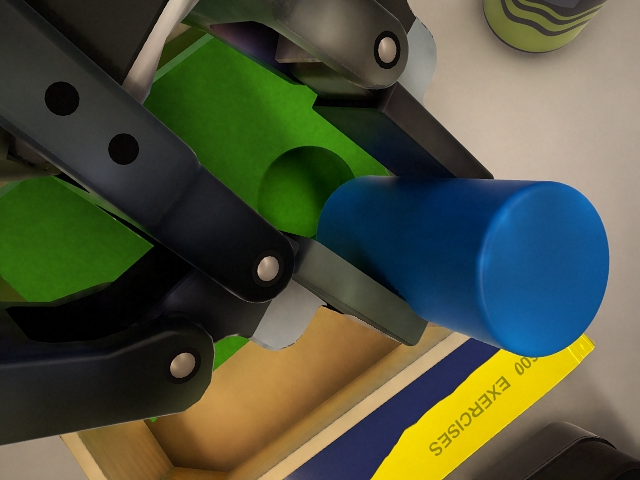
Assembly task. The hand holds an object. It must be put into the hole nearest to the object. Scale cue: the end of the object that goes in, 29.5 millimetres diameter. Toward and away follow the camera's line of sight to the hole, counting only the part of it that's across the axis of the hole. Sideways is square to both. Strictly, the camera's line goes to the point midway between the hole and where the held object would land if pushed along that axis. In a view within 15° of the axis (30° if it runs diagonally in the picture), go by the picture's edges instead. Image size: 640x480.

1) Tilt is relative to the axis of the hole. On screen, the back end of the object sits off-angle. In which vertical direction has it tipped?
Up
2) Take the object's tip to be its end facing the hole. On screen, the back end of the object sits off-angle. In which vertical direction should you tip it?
Down
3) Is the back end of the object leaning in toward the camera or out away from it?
away
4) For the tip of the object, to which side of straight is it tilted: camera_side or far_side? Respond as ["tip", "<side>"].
["tip", "camera_side"]
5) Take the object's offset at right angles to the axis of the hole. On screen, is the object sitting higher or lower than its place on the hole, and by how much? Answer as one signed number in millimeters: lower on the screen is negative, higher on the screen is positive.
-1.2 mm
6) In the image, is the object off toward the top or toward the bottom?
Bottom
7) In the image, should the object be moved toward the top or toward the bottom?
Top
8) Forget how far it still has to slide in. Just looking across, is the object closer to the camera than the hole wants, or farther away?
farther away
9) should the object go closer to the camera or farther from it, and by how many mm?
closer to the camera, 7.8 mm
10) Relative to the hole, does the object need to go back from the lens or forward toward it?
Forward toward the lens, 7.8 mm.
